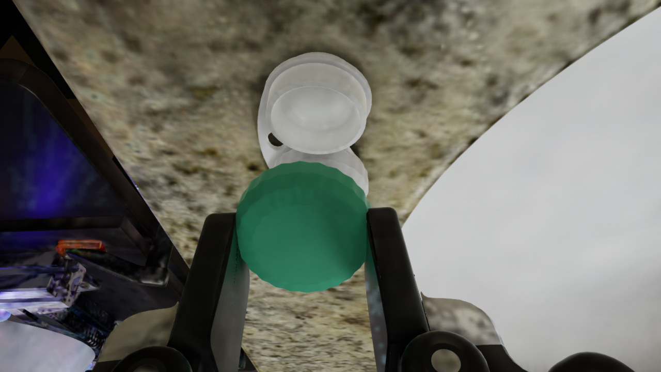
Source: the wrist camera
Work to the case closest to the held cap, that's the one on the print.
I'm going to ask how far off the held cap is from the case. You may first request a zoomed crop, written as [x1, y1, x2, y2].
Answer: [140, 0, 480, 340]
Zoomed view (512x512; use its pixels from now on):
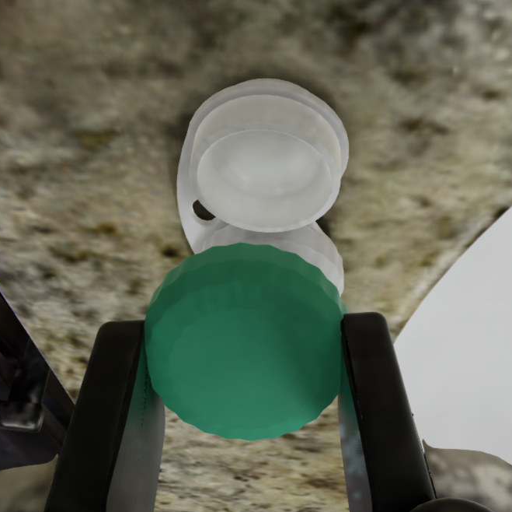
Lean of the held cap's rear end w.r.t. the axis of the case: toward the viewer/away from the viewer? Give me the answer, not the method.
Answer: Toward
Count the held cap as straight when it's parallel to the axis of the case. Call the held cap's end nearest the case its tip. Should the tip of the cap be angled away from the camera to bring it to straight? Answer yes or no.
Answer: no
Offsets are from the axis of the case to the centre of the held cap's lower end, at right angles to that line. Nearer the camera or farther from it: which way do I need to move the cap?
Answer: Nearer the camera.
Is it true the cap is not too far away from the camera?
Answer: No
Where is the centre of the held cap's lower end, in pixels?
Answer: [248, 332]
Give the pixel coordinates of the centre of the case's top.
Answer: [264, 182]
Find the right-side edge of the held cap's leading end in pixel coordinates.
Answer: [349, 342]
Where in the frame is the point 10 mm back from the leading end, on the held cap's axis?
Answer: [243, 371]
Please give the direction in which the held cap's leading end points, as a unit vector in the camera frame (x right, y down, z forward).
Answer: [0.02, -0.50, 0.87]
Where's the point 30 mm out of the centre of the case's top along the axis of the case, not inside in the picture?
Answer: [250, 322]
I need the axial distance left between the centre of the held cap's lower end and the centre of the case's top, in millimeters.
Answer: 29.1
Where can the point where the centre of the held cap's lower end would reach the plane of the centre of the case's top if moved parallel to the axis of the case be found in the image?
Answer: [262, 198]
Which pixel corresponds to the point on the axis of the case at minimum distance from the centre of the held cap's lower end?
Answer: [251, 317]
